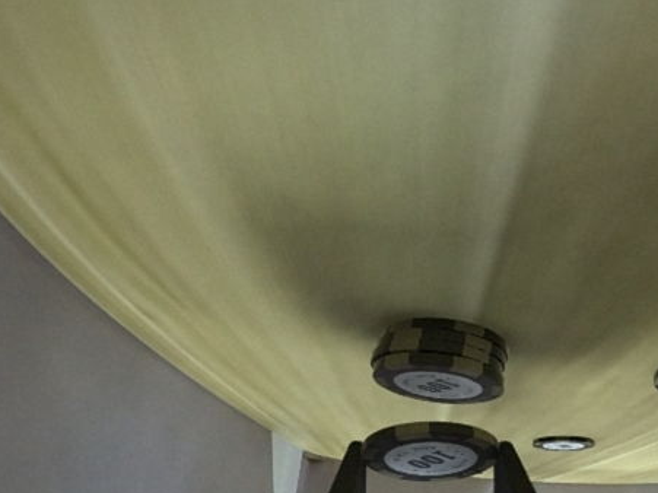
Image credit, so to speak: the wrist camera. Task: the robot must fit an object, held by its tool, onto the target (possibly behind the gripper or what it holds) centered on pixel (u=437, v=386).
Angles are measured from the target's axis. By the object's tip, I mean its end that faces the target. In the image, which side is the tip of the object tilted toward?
Left
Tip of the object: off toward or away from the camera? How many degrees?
Away, 15°
